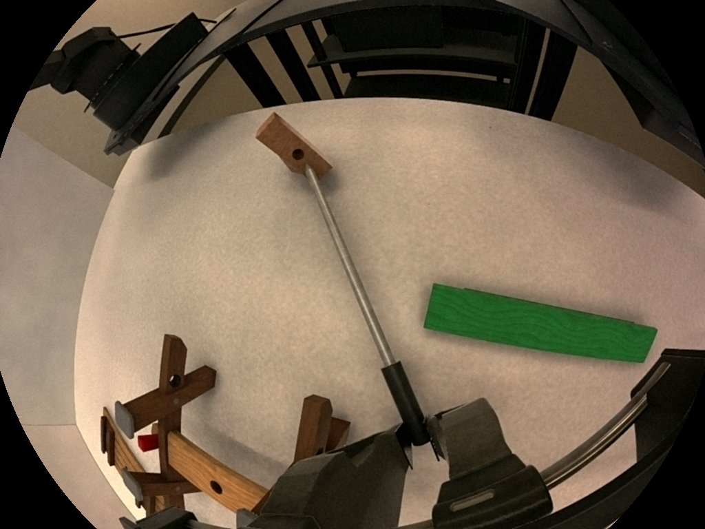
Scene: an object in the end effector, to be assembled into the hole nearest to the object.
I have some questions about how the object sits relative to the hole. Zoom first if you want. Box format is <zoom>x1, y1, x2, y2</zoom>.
<zoom>260, 120, 360, 220</zoom>
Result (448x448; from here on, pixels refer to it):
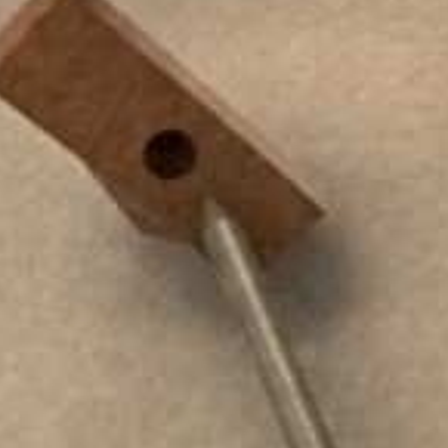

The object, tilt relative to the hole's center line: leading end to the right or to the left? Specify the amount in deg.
1° left

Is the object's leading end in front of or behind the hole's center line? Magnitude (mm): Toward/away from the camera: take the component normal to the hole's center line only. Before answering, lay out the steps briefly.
Leading end at (210, 203), hole at (170, 154)
Gap along the axis ≈ 2.3 mm
Pushed straight in, it lands at (208, 198)
Its miss has a component of 54.5 px away from the viewer
Scale that way ≈ 5.85 px/mm
Offset = 54.5 / 5.85 = 9.3 mm
Final answer: 9.3 mm behind

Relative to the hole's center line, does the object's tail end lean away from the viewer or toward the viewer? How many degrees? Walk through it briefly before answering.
Leading end at (210, 203)
30 mm back along its center line: (267, 341)
If it were straight, that would be at (239, 277)
The difference has a component of 78.7 px away from the viewer
At about 6.37 px/mm, that's 78.7 / 6.37 = 12.4 mm
Its tail end leans asin(12.4 / 30) = 24° that way, so its leading end points toward the viewer
Final answer: 24° away

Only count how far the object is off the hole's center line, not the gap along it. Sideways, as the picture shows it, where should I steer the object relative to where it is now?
Further left

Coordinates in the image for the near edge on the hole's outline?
(161, 130)

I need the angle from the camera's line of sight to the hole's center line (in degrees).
18

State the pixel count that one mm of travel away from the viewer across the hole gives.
5.9

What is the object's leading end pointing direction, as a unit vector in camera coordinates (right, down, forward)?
[-0.37, -0.87, 0.34]

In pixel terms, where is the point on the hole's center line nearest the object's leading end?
(171, 159)
